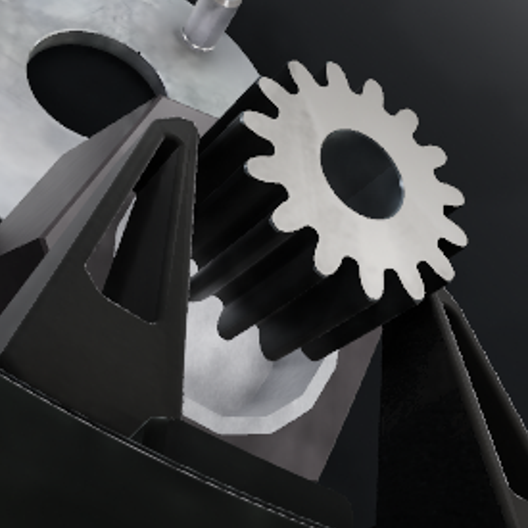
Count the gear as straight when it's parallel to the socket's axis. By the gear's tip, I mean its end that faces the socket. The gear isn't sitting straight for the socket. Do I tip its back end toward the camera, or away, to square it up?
Away

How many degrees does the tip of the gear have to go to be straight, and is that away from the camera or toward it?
3°, toward the camera

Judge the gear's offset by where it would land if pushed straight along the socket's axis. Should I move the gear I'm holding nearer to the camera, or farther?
I should move it farther.

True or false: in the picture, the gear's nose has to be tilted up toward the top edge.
True

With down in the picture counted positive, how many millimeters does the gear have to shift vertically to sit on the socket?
5.9 mm

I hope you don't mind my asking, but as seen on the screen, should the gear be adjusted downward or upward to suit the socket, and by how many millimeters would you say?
Downward, 5.9 mm

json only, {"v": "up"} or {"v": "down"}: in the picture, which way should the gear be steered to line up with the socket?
{"v": "down"}
